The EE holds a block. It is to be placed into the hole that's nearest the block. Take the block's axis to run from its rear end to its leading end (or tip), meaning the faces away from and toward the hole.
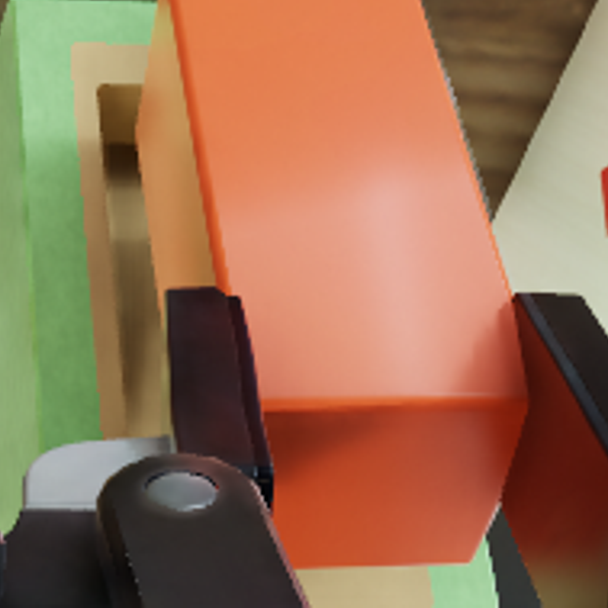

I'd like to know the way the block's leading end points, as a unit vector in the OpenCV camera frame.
[-0.15, 0.72, 0.68]
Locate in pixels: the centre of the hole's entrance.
[241, 310]
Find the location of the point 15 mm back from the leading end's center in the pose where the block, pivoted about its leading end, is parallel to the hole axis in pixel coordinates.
[328, 279]
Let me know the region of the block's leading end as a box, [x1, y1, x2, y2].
[133, 132, 473, 576]
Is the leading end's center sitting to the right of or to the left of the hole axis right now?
Right
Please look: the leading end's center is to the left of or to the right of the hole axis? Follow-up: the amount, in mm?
2.5 mm right
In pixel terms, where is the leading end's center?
[287, 330]
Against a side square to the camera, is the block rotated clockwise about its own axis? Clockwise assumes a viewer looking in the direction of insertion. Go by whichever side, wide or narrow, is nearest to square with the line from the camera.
No
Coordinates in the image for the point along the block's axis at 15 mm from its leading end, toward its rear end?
[315, 246]
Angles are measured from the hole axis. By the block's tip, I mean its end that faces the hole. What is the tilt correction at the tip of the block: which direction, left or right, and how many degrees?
Left, 4°
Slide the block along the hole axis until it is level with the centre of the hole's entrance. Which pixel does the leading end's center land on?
[263, 360]
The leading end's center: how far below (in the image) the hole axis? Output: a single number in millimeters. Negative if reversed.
5.9
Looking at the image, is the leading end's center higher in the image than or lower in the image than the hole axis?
Lower
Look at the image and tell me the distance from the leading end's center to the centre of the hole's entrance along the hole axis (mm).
9.8
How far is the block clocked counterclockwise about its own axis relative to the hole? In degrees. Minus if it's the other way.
-2
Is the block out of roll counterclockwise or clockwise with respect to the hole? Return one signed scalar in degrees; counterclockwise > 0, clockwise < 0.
-2
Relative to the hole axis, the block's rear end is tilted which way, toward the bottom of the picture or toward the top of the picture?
Up
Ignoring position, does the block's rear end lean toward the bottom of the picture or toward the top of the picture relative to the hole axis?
Up
